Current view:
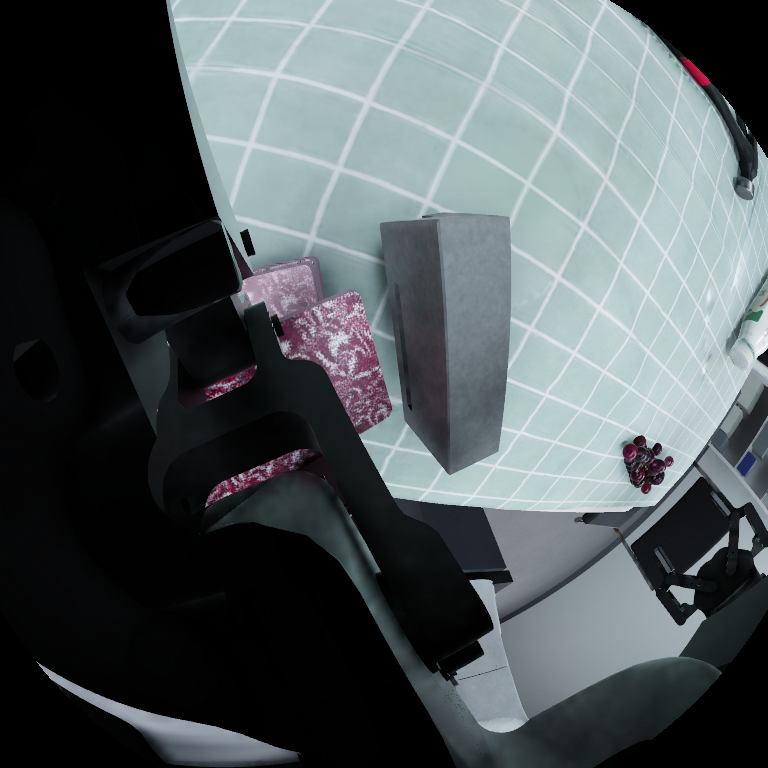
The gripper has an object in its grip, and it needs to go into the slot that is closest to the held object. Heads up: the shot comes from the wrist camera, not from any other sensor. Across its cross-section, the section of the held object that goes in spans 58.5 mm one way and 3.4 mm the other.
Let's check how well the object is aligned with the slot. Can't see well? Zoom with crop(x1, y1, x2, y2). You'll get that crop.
crop(250, 230, 500, 480)
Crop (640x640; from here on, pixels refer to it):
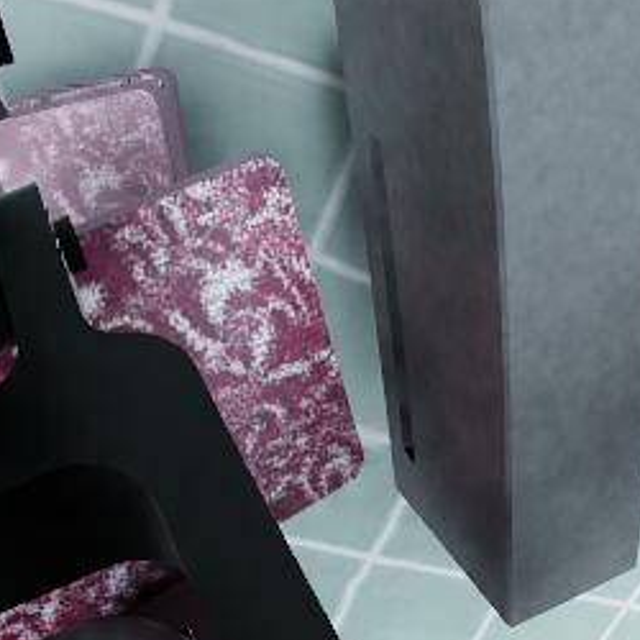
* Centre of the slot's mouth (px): [393, 311]
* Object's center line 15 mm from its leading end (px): [246, 362]
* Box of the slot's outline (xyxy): [368, 132, 414, 463]
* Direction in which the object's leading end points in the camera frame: [0.78, -0.46, 0.42]
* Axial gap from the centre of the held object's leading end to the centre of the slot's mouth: 12.2 mm
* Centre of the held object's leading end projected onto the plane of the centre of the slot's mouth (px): [393, 299]
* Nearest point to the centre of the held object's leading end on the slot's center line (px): [325, 331]
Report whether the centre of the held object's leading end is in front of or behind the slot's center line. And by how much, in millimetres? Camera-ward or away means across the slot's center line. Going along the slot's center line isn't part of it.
1.5 mm in front
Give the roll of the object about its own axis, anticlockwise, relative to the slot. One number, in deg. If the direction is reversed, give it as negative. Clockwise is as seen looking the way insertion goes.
+4
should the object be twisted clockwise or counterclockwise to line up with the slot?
clockwise
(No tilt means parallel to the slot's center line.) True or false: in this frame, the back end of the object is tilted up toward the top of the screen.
False
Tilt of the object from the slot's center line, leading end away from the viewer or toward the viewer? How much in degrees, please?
12 degrees away
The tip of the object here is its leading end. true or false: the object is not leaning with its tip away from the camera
false
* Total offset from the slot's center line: 2.4 mm
